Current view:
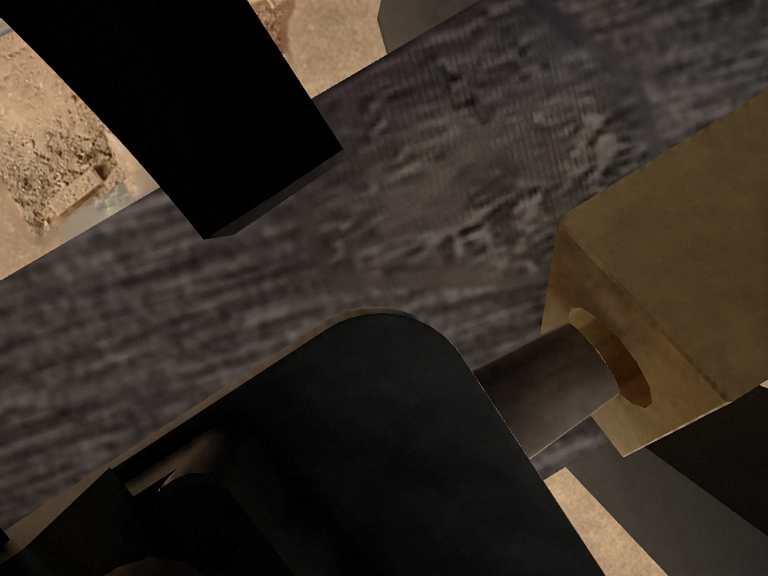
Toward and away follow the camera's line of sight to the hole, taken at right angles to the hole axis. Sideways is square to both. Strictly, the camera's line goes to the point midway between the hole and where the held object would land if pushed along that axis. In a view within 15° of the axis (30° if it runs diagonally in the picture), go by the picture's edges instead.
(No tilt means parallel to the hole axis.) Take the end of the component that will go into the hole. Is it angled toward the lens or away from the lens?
Toward the lens

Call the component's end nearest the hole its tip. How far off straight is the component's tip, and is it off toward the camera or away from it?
6°, toward the camera

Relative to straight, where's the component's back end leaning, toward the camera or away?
It's leaning away from the camera.

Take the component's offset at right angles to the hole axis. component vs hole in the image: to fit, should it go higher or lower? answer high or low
low

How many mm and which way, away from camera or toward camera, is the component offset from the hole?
7 mm toward the camera.

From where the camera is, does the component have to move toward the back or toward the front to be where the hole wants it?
back

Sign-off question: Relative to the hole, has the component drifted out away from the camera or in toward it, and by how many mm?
In toward the camera, 7 mm
